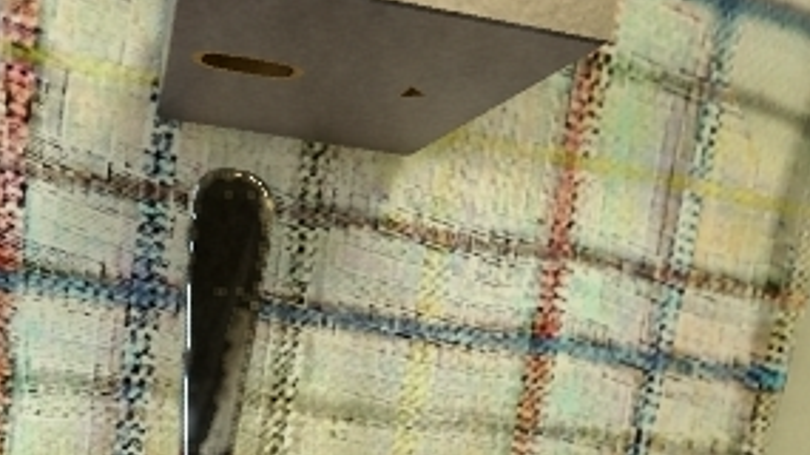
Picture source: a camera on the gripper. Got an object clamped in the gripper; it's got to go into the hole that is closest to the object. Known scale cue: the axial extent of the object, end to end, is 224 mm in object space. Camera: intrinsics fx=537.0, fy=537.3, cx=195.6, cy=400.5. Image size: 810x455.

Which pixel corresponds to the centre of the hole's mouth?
[247, 65]

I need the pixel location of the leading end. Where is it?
[235, 169]

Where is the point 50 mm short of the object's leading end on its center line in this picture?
[212, 396]

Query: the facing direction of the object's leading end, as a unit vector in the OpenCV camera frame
[0.10, -0.99, -0.12]

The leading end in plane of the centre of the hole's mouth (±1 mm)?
No

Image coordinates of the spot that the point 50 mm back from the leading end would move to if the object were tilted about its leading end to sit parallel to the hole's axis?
[213, 396]

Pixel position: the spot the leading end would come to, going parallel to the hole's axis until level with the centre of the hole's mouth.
[246, 59]
